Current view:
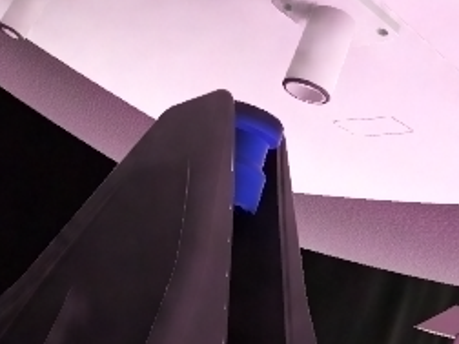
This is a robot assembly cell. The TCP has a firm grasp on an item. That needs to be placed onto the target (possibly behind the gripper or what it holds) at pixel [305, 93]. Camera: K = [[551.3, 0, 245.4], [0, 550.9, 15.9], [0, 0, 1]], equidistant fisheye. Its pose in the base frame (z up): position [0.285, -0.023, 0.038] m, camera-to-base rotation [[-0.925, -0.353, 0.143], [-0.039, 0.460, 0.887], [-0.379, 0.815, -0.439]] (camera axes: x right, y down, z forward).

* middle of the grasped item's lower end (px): (243, 115)
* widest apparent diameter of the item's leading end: 86 px
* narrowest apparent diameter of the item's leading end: 26 px
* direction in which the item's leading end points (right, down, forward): [0.29, -0.84, 0.46]
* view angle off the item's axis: 73°
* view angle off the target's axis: 69°
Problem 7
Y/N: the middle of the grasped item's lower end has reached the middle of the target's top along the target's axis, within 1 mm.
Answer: no
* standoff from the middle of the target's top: 8 mm
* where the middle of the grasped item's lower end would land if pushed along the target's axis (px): (260, 74)
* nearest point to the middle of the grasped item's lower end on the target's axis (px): (289, 134)
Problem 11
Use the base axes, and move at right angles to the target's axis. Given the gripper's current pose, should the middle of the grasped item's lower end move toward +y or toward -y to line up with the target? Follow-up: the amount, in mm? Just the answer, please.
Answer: +y, 1 mm
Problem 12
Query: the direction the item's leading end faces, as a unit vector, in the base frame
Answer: [0.09, 0.01, -1.00]
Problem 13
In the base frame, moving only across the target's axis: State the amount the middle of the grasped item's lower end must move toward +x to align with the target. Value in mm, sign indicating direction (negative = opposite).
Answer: -8
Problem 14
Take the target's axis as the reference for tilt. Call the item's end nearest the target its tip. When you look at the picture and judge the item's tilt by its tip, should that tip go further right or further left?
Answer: The tip should go further right.
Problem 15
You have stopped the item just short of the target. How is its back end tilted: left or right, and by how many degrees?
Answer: Right, 5°
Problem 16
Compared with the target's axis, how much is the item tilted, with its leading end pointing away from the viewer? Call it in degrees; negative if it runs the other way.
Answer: 1
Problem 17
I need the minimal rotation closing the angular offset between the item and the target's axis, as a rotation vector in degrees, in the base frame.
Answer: [0, 5, 0]
